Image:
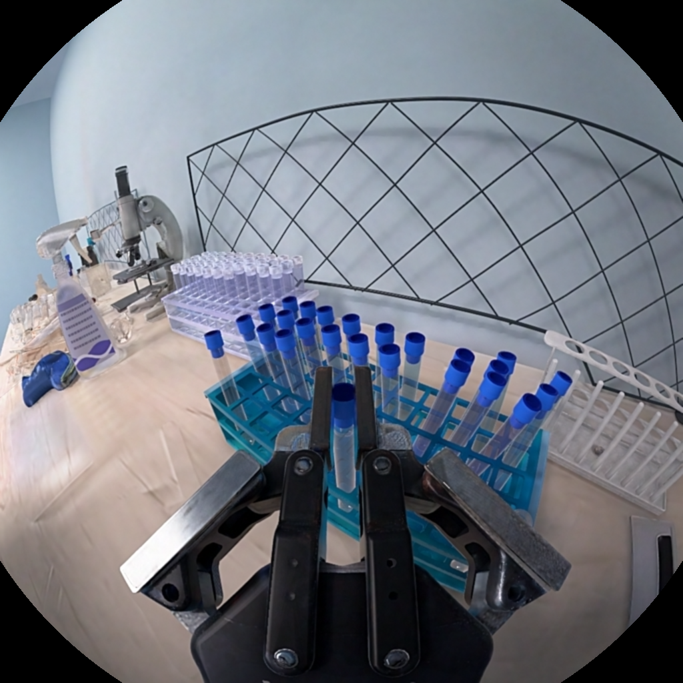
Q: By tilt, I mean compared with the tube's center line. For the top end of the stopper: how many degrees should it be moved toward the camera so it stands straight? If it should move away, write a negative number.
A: +3°
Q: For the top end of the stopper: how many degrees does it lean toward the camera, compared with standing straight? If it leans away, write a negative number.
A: -3°
